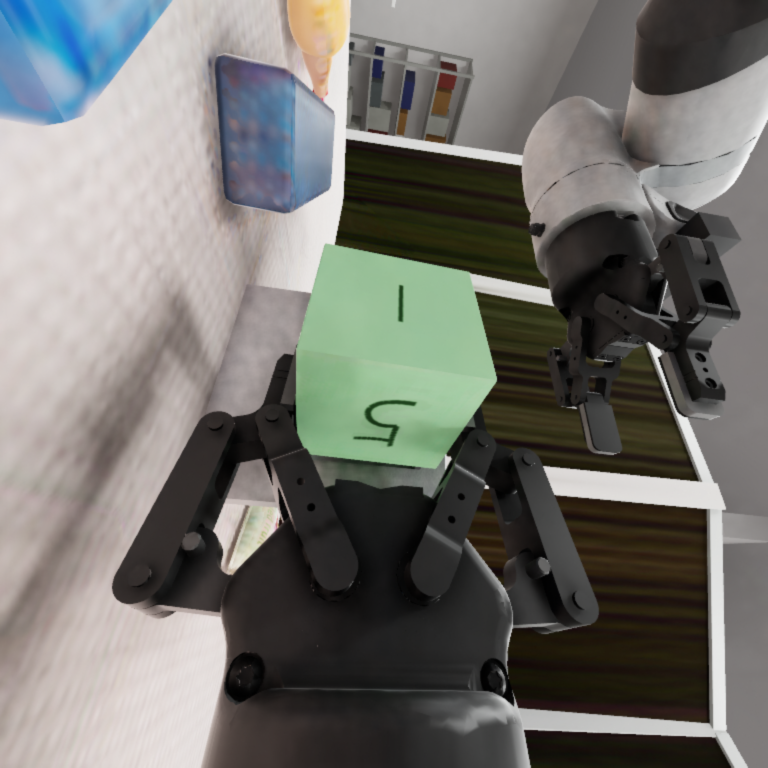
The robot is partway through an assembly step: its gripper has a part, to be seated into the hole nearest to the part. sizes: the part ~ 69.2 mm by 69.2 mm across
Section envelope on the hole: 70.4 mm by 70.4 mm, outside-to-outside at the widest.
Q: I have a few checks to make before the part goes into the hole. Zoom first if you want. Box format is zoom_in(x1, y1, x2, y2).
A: zoom_in(210, 290, 480, 560)
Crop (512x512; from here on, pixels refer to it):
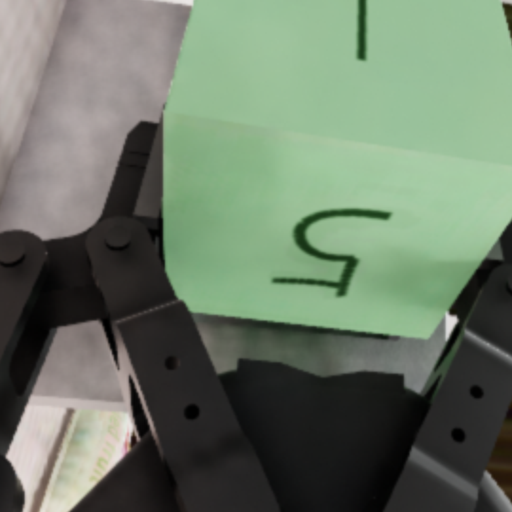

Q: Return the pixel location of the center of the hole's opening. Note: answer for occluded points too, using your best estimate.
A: [288, 215]

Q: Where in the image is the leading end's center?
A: [304, 217]

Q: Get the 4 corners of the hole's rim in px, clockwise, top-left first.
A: [190, 105], [401, 131], [399, 340], [150, 317]

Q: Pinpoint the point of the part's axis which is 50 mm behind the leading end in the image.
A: [341, 90]

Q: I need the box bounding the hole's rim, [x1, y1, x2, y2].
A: [150, 105, 401, 340]

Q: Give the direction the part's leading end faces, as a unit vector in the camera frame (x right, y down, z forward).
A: [-0.20, 0.63, 0.75]

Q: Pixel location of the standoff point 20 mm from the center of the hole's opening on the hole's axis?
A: [293, 187]

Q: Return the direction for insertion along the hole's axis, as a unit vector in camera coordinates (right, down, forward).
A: [-0.13, 0.45, 0.89]

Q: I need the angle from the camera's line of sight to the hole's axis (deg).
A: 24 degrees

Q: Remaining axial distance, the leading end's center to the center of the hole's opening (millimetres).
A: 11 mm

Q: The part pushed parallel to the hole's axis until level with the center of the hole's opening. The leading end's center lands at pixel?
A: [301, 230]

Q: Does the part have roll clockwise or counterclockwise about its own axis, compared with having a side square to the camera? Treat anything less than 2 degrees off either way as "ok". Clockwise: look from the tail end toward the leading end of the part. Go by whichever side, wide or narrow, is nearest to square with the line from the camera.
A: counterclockwise

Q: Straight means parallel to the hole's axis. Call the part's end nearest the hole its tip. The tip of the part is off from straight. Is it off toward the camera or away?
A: toward

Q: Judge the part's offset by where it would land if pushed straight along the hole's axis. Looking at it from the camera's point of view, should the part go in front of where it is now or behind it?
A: behind

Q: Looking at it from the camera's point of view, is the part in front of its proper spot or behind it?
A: front

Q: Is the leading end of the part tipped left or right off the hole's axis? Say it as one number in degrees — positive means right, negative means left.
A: -2

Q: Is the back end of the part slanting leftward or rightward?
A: It slants rightward.

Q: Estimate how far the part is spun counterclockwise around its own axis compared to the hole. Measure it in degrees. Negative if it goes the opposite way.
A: 0
